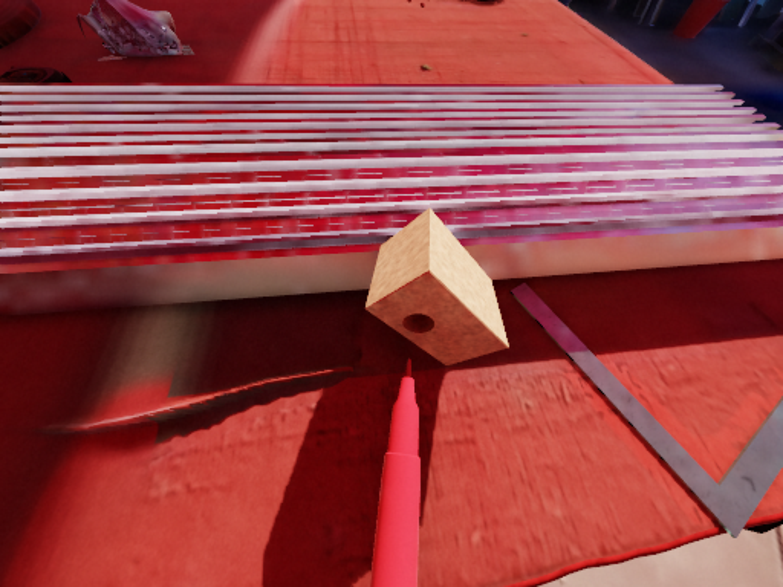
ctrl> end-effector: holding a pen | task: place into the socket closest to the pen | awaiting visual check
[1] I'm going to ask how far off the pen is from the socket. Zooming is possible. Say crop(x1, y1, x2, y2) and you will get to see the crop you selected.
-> crop(300, 280, 530, 510)
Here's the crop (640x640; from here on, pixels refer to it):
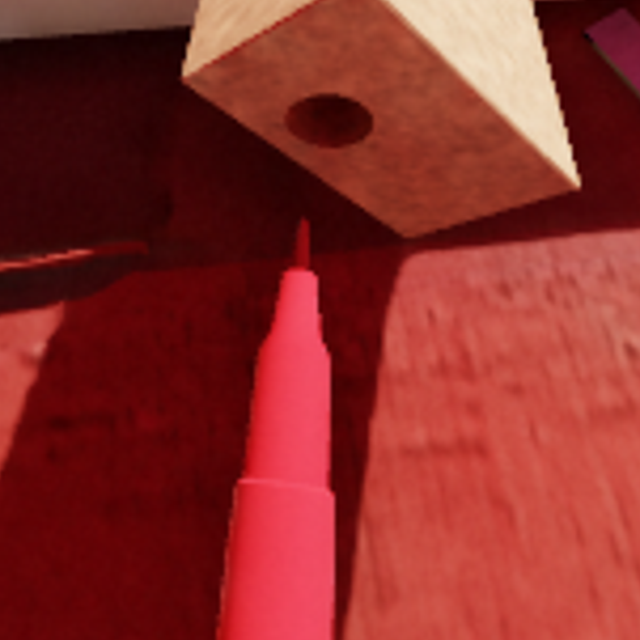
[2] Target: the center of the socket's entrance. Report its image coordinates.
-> [329, 122]
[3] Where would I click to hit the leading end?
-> [303, 218]
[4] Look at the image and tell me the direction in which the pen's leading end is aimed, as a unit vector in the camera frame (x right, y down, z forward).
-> [0.11, -0.78, 0.62]
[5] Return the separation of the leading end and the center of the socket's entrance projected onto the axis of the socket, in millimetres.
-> 22.3
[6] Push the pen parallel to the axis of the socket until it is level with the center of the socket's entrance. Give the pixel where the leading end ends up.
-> [311, 94]
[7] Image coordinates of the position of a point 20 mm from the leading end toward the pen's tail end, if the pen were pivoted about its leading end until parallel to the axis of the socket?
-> [293, 371]
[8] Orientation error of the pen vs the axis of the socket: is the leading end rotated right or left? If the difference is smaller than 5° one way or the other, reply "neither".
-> neither
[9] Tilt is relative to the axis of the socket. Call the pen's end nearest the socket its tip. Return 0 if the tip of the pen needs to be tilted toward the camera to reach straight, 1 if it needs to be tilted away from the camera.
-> 1
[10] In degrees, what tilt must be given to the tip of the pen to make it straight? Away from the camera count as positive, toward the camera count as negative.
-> +5°
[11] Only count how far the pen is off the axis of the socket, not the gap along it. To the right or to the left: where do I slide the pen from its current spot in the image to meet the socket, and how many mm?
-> To the right, 3.1 mm
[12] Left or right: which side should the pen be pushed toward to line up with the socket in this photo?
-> right
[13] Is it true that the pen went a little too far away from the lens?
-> No
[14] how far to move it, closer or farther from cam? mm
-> farther, 7.4 mm
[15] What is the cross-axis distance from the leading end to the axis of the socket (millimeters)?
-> 8.0
